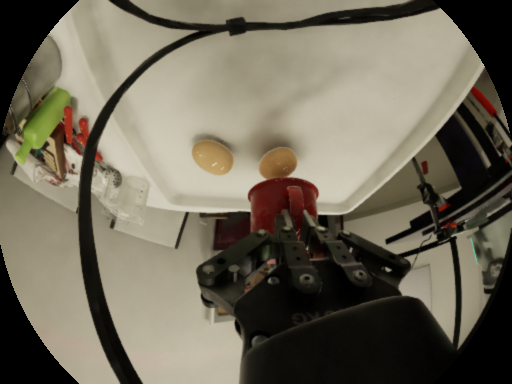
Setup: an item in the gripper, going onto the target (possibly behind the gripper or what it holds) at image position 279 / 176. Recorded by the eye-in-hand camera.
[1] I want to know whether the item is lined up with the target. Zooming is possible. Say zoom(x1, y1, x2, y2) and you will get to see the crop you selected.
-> zoom(230, 130, 340, 240)
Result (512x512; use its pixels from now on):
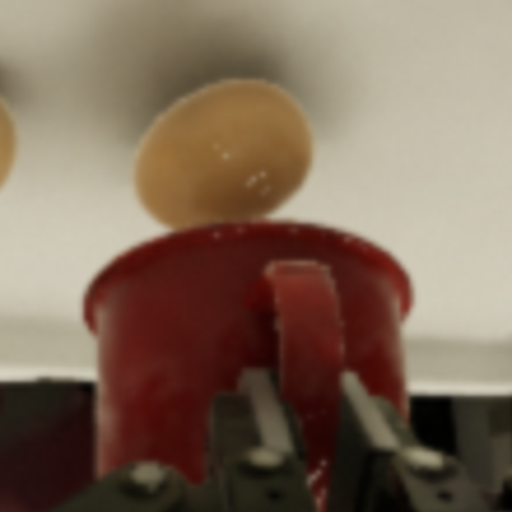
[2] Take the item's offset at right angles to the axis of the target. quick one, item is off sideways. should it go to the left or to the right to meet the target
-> to the left
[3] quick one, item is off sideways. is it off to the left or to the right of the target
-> to the right
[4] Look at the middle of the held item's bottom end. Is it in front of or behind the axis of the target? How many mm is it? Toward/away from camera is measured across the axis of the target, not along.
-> Hard to tell from this view: somewhere between 6.0 mm in front and 5.0 mm behind. A closer look or another angle would help.
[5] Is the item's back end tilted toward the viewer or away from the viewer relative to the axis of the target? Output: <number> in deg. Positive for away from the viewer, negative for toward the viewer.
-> -1
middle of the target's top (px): [231, 215]
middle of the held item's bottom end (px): [246, 304]
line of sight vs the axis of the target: 57°
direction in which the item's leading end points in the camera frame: [0.02, -0.88, 0.48]
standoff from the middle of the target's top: 28.6 mm
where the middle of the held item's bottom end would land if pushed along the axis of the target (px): [242, 218]
